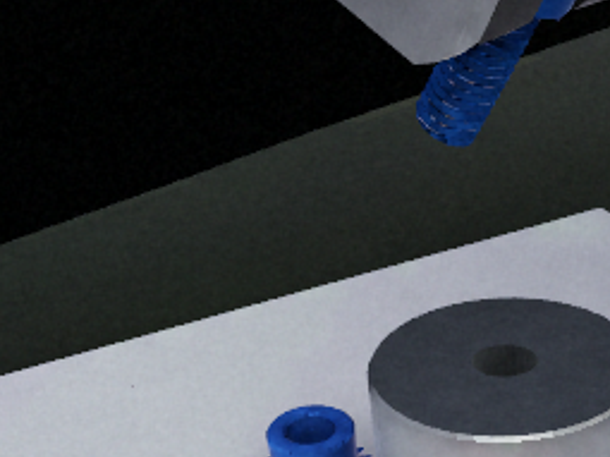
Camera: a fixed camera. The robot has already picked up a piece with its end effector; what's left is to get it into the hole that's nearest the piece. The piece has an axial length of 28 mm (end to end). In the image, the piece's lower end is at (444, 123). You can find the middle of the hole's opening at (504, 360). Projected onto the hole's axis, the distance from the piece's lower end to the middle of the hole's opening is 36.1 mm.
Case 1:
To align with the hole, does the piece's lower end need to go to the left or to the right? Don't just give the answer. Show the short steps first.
Leading end at (444, 123), hole at (504, 360)
Gap along the axis ≈ 36.1 mm
Pushed straight in, it lands at (458, 382)
Its miss has a component of 46.8 px to the left
Scale that way ≈ 7.25 px/mm
Offset = 46.8 / 7.25 = 6.5 mm
So: Right
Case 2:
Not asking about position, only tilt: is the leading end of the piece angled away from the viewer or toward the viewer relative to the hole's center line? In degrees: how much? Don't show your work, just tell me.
20° away
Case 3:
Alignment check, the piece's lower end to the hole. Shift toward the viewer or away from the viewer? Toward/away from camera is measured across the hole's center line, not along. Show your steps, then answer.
Leading end at (444, 123), hole at (504, 360)
Gap along the axis ≈ 36.1 mm
Pushed straight in, it lands at (458, 382)
Its miss has a component of 20.0 px toward the viewer
Scale that way ≈ 3.74 px/mm
Offset = 20.0 / 3.74 = 5.3 mm
So: Away
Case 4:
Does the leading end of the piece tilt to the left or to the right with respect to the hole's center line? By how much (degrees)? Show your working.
Leading end at (444, 123)
10 mm back along its center line: (477, 57)
If it were straight, that would be at (440, 38)
The difference has a component of 37.1 px to the right
At about 8.82 px/mm, that's 37.1 / 8.82 = 4.2 mm
Its rear end leans asin(4.2 / 10) = 25° that way, so its leading end points to the left
So: 25° left
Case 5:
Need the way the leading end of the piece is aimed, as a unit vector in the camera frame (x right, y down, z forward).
[-0.38, 0.55, 0.74]
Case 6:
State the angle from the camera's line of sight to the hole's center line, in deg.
59
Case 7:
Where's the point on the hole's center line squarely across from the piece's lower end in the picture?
(497, 106)
